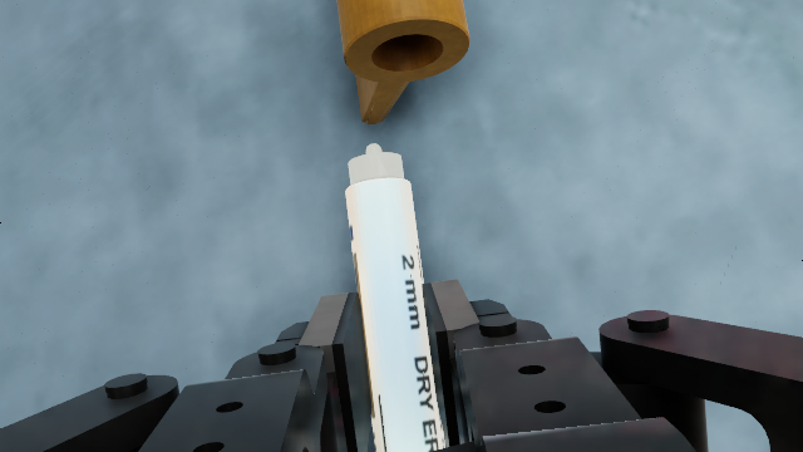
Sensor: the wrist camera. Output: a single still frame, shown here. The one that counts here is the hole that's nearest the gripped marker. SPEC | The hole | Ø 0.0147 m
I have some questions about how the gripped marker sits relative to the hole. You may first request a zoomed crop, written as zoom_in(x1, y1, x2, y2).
zoom_in(130, 2, 580, 452)
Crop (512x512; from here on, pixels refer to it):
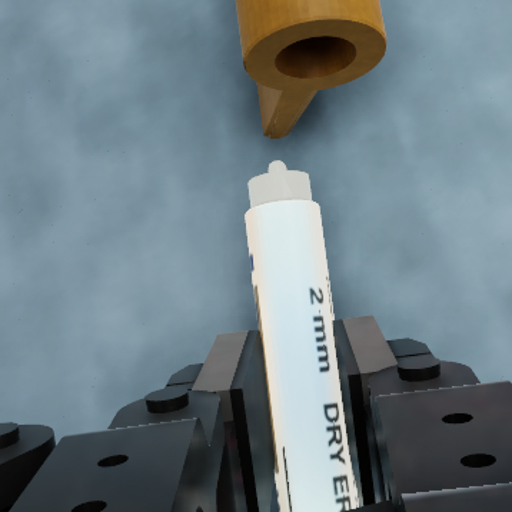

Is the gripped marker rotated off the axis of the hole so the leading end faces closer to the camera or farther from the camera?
Closer

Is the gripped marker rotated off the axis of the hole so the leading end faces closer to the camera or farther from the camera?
Closer

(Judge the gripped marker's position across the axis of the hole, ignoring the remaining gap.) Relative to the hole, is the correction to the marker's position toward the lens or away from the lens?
Toward the lens

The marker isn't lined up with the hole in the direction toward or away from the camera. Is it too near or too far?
Too far
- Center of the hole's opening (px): (315, 58)
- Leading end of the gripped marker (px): (276, 160)
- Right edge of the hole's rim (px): (356, 52)
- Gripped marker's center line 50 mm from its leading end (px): (311, 447)
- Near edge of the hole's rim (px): (314, 37)
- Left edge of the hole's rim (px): (274, 64)
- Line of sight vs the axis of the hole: 62°

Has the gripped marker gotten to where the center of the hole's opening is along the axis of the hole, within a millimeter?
No
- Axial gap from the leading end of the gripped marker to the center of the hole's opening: 16.4 mm
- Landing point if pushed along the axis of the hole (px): (264, 77)
